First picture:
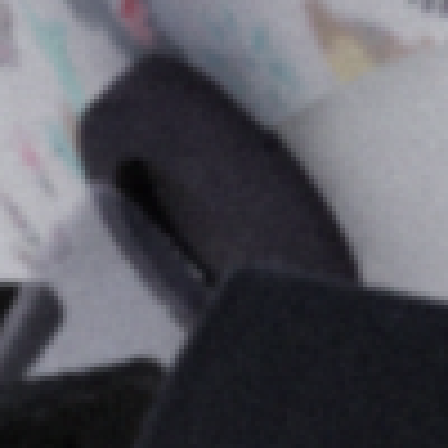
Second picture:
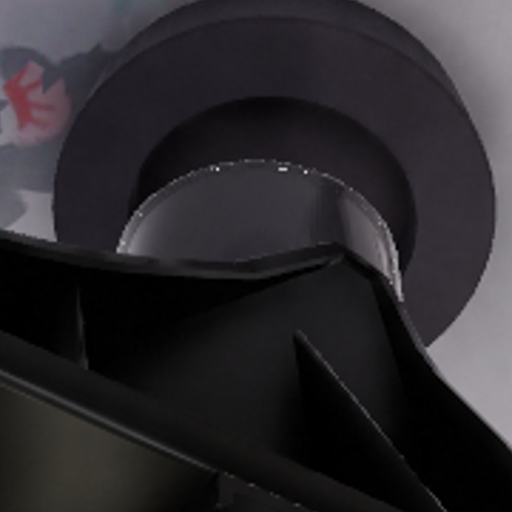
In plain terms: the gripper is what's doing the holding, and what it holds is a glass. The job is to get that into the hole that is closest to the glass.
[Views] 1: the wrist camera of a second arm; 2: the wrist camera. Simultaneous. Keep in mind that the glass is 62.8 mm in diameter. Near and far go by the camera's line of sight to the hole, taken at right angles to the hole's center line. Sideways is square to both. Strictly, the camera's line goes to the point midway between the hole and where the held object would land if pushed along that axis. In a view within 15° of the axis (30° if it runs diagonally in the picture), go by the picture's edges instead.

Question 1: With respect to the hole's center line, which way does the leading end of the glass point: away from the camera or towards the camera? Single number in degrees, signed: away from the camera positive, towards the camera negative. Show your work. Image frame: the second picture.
If it were straight, the glass would be seen about 35° from end-on
It's seen about 42° from end-on
Its tail end leans 42 - 35 = 7° away from the camera, so its leading end points towards the camera
=> -7

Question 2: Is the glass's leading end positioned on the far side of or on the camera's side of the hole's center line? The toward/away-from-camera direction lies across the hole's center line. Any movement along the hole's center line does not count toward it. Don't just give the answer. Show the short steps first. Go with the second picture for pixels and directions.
The second picture: leading end at (256, 274), hole at (270, 229)
The first picture: leading end at (163, 269), hole at (191, 256)
Let g be the gap along the axis, d the offset away from the second picture's camera, and s the offset to the right in the second picture
s ≈ -2.8 mm
In the second picture it looks 10.1 mm out along the axis: 0.52 g + 0.85 d + 0.01 s = 10.1
In the first picture it looks 9.2 mm out along the axis: 0.93 g + 0.37 d + 0.04 s = 9.2
Solving: g = 7.0 mm, d = 7.7 mm
=> far side
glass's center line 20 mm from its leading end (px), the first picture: (123, 320)
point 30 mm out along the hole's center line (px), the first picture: (130, 327)
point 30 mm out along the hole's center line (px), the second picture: (267, 310)
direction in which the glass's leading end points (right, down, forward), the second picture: [0.02, -0.54, 0.84]
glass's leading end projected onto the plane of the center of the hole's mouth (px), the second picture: (257, 256)
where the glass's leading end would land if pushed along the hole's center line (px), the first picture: (178, 253)

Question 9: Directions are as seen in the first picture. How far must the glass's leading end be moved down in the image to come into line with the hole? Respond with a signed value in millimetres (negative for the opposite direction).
3.5
